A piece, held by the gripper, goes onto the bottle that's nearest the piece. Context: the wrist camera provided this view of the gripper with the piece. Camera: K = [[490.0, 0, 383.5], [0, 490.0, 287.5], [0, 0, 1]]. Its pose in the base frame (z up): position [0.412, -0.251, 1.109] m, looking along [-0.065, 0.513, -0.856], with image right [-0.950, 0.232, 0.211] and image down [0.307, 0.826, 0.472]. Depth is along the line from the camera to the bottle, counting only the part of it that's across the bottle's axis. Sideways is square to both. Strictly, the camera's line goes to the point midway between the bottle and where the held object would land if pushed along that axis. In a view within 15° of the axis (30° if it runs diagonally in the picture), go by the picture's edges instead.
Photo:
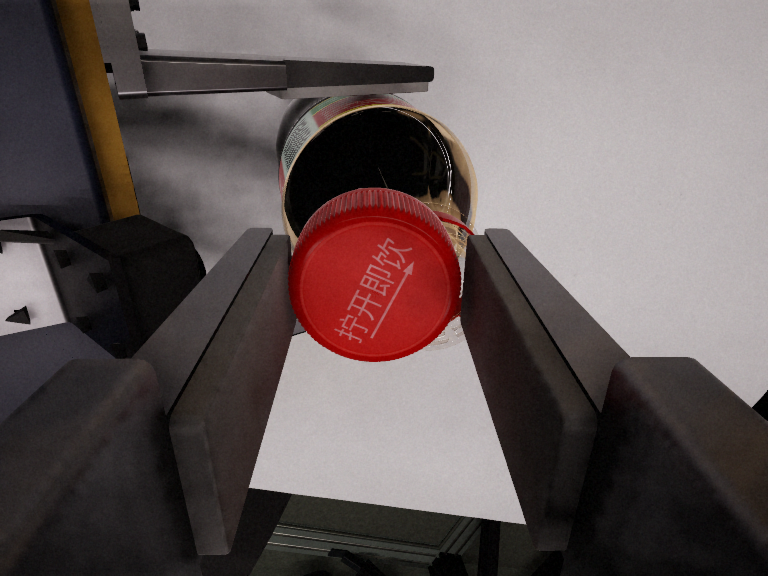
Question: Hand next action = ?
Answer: Tilt the piece's rear end 8 deg right and 8 deg away from the camera, pivoting on its leading end. Shift the piece 8 mm right and 17 mm away from the camera. Then slide it straight on.

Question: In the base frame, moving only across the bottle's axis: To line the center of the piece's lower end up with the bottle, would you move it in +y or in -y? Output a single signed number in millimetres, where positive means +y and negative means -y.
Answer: 15

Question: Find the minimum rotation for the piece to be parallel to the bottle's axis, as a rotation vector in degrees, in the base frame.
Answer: [-6, -10, 0]

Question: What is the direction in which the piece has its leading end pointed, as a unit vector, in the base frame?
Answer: [-0.17, 0.10, -0.98]

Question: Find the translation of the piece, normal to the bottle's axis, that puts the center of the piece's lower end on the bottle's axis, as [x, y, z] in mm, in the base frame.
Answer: [-11.4, 15.1, 0.0]
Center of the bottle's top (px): (440, 302)
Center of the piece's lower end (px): (374, 264)
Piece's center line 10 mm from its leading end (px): (374, 287)
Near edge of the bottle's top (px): (416, 256)
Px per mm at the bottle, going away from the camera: 3.8
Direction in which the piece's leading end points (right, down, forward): [-0.03, -0.43, 0.90]
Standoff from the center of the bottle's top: 3 mm
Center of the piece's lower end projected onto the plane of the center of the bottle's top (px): (371, 258)
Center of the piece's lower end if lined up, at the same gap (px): (444, 309)
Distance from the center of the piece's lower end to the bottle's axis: 19 mm
